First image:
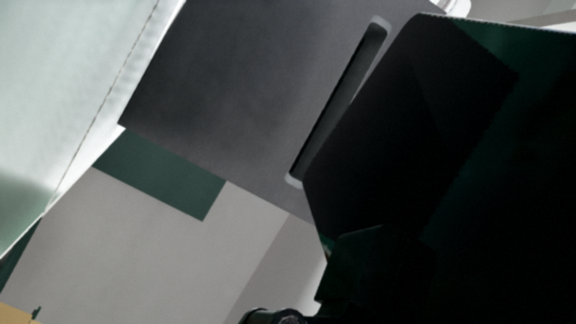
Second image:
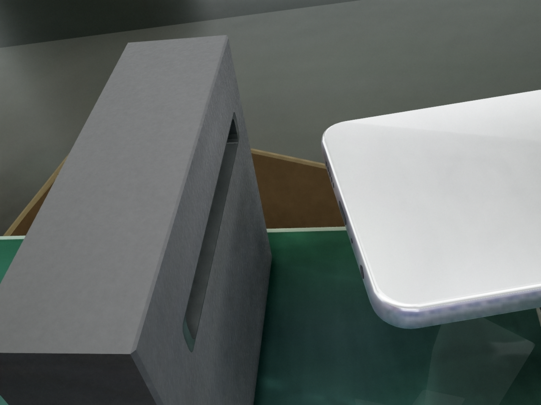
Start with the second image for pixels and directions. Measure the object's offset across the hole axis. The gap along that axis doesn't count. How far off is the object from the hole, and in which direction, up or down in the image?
1.2 mm down
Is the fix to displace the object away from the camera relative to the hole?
No
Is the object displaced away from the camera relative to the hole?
Yes
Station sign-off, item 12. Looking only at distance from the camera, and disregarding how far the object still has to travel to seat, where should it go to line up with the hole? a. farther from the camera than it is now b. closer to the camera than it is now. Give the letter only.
b
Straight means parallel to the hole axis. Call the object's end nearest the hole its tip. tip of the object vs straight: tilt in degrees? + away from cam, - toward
-11°
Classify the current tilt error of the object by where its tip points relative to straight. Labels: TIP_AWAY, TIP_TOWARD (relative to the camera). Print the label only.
TIP_TOWARD
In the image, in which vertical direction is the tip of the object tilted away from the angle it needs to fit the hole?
Down
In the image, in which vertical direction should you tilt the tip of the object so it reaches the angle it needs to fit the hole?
Up
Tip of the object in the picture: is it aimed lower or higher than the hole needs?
lower
